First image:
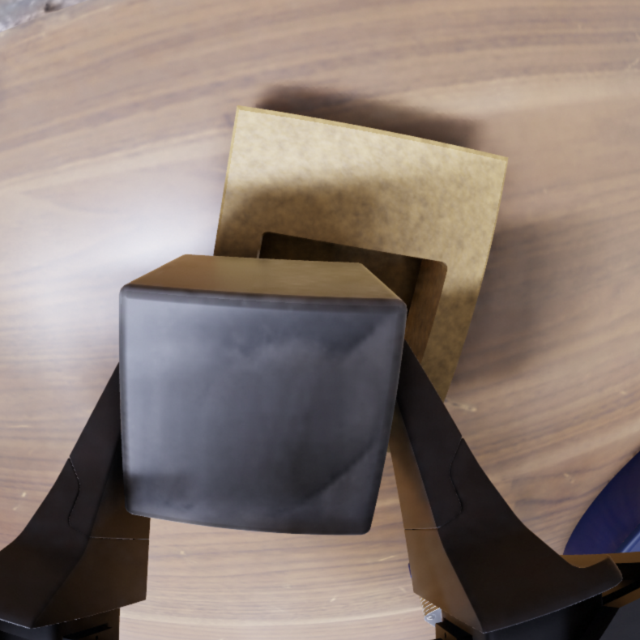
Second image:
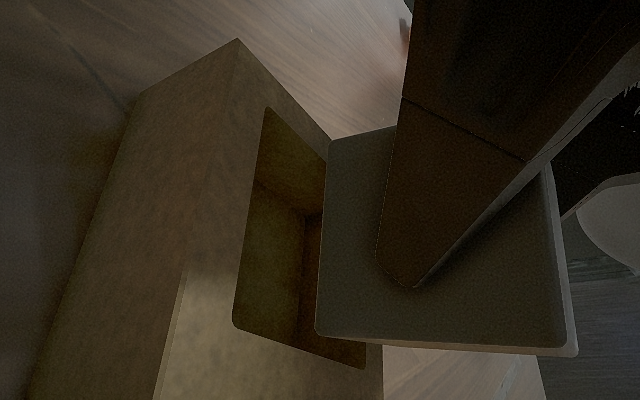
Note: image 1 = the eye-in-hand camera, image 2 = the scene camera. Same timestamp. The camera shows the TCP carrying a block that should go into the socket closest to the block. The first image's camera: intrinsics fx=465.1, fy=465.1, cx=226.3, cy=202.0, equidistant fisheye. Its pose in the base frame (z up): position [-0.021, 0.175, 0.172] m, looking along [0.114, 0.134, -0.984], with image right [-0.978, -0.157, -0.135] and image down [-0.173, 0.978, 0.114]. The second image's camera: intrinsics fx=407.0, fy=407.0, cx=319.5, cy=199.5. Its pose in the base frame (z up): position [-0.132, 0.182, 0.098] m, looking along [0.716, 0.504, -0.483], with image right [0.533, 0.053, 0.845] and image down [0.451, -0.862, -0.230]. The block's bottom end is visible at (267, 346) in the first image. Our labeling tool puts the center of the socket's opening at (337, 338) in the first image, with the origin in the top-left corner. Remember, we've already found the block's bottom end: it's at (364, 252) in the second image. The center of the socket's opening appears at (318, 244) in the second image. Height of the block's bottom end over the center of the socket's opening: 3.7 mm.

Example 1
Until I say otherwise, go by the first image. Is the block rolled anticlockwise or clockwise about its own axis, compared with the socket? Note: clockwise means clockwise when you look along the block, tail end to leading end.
anticlockwise
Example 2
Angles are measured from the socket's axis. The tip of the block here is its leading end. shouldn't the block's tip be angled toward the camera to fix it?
yes
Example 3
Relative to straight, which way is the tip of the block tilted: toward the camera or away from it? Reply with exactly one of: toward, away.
away
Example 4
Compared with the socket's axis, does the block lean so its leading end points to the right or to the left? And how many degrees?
left, 0.6°
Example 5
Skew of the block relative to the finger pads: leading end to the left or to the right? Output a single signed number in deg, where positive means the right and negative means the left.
-0.5
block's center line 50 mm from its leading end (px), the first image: (254, 423)
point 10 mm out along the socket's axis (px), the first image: (340, 351)
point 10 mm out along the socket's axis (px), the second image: (350, 237)
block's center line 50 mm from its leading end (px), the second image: (543, 239)
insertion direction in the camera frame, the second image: [-0.84, 0.23, 0.48]
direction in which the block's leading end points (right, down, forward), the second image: [-0.84, 0.13, 0.52]
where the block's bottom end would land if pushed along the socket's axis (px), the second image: (354, 254)
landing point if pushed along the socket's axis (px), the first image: (267, 341)
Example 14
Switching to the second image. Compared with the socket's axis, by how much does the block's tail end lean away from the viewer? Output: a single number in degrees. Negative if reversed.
-2.0
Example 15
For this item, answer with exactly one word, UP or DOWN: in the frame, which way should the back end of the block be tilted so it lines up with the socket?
UP
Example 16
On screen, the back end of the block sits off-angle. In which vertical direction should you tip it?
Up
